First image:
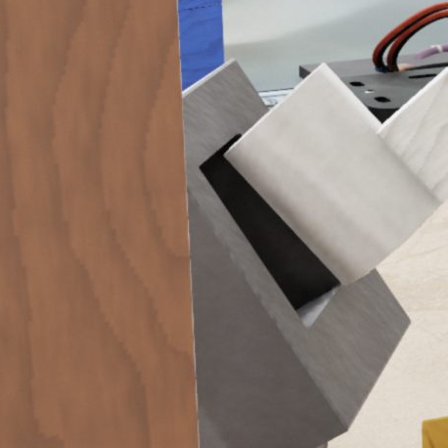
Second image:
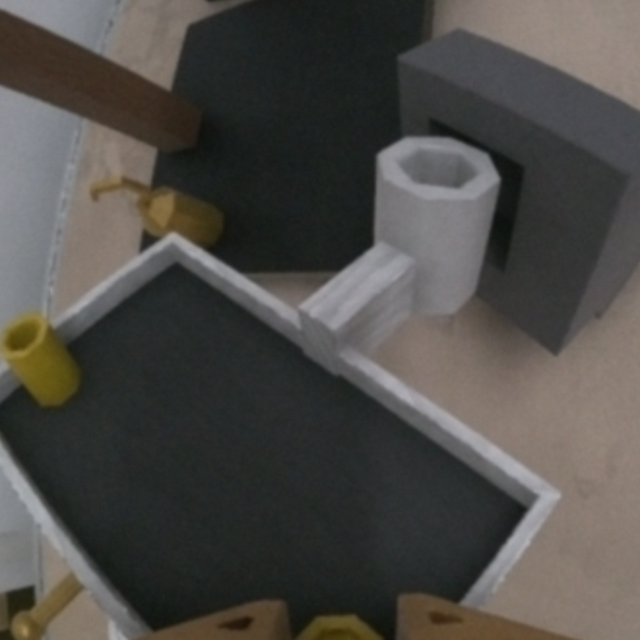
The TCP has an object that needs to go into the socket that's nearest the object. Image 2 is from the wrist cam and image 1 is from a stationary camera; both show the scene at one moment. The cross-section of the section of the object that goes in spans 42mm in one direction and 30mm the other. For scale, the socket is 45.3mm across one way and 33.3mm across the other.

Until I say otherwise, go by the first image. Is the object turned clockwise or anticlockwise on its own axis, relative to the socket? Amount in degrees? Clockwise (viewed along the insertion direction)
Anticlockwise, 1 degree
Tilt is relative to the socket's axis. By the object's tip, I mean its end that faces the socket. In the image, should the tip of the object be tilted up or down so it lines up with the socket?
up
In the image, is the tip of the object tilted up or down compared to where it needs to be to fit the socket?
down
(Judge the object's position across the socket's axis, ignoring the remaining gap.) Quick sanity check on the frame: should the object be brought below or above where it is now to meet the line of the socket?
Below
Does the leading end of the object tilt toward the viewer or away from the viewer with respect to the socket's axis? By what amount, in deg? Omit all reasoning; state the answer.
Toward, 5 degrees
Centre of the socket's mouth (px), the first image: (272, 227)
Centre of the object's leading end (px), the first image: (288, 214)
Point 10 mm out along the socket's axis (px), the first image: (306, 207)
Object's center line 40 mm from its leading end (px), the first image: (414, 104)
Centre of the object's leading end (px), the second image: (459, 204)
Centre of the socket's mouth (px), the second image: (470, 198)
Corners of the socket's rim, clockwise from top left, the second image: (429, 116), (524, 167), (504, 273), (428, 222)
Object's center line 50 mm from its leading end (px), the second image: (349, 293)
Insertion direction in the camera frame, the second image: [0.72, -0.65, 0.22]
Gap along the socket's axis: 5.2 mm
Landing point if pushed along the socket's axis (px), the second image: (470, 196)
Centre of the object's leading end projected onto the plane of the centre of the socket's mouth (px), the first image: (270, 225)
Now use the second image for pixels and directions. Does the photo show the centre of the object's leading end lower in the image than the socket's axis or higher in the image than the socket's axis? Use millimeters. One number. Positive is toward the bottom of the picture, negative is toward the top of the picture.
-0.4
